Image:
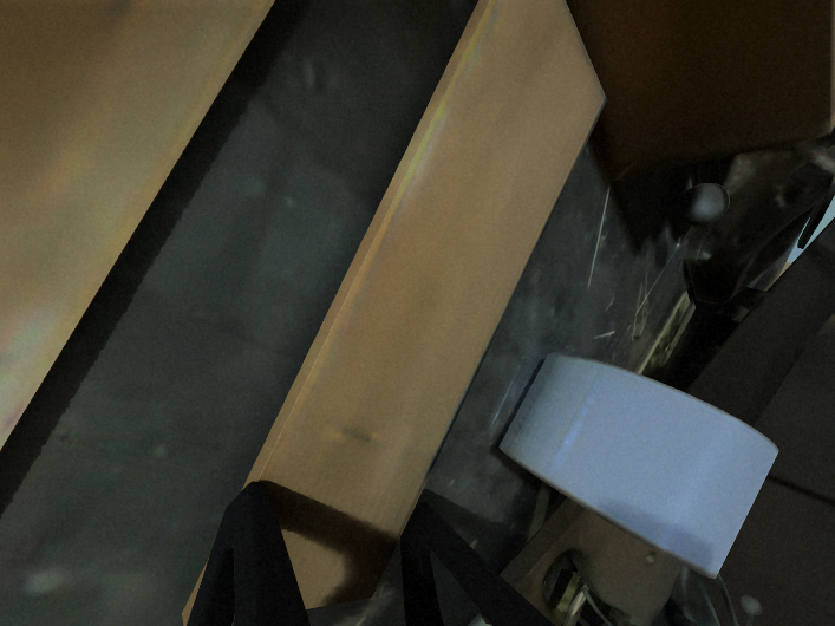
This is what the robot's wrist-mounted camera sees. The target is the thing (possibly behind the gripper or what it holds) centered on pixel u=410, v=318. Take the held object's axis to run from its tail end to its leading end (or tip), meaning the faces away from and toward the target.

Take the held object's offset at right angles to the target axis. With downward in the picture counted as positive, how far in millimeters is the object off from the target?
-3.9 mm
